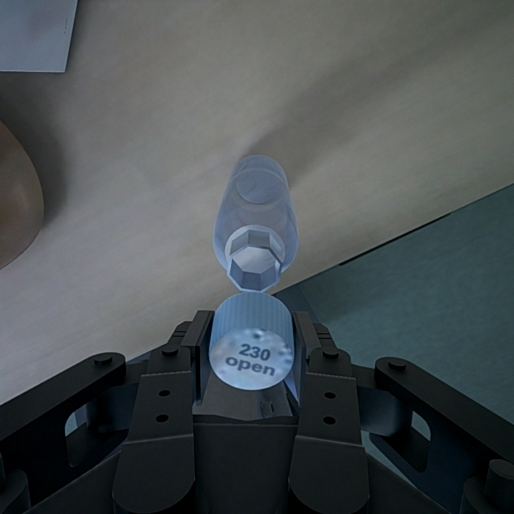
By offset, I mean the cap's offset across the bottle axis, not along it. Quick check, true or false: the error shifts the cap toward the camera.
False
